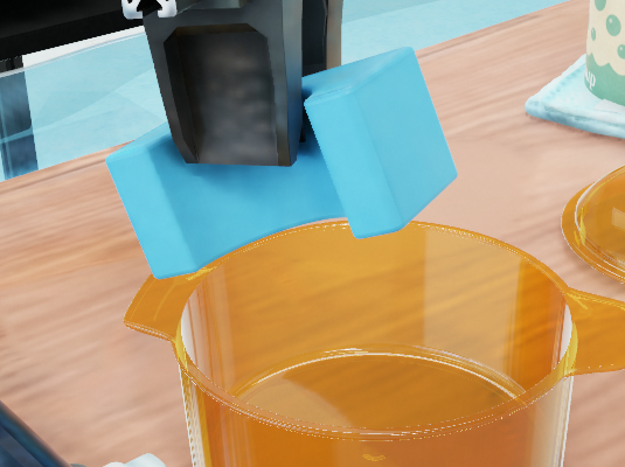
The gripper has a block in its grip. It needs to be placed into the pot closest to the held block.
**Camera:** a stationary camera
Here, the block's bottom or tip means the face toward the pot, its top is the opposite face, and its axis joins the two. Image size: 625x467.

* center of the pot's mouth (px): [373, 311]
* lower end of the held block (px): [303, 230]
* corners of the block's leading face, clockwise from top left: [151, 282], [225, 228], [463, 174], [401, 232]
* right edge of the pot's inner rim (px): [570, 306]
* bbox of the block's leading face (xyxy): [151, 174, 463, 282]
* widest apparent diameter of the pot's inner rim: 389 px
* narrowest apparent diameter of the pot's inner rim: 204 px
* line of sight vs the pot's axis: 59°
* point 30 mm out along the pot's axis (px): [372, 186]
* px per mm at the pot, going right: 4.6
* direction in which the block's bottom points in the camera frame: [0.36, 0.91, 0.22]
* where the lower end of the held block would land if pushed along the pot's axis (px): [306, 302]
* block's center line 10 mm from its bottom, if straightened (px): [301, 188]
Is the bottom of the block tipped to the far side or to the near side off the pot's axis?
near side
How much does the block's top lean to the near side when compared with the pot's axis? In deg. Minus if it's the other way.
-13
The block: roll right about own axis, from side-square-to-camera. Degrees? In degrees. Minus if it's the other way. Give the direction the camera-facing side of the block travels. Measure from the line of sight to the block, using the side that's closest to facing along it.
-36
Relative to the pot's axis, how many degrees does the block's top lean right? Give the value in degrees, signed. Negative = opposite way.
-19
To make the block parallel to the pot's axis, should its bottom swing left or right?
left
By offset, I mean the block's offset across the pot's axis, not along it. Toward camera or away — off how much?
4 mm away from the camera.
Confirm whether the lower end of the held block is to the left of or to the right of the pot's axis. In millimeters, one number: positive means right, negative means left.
-15
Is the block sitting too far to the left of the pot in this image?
Yes
